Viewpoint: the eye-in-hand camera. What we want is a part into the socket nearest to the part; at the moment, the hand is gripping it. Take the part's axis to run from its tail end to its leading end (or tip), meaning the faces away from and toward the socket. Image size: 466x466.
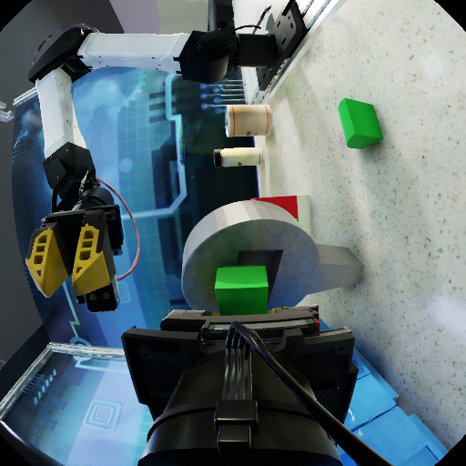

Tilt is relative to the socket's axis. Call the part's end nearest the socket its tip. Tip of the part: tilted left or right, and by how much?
Right by 10°
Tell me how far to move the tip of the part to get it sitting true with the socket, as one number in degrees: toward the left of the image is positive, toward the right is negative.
10°
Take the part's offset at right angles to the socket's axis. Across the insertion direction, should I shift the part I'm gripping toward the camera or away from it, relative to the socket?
I should shift it toward the camera.
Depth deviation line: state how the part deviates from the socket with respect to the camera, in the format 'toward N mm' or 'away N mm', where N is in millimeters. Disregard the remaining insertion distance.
away 3.3 mm
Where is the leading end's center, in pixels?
[243, 293]
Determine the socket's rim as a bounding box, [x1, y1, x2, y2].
[230, 249, 283, 312]
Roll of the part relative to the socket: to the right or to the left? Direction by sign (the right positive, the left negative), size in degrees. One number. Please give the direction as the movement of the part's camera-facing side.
-10
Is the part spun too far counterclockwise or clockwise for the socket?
Counterclockwise
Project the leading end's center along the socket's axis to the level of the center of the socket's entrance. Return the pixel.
[242, 290]
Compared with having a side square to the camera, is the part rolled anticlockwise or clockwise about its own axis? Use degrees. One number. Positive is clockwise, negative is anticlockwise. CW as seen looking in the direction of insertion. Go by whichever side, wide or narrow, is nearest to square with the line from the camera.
-2
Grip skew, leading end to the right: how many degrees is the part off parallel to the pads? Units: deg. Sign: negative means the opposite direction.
0
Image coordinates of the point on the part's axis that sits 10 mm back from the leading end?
[243, 303]
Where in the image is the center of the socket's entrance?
[254, 284]
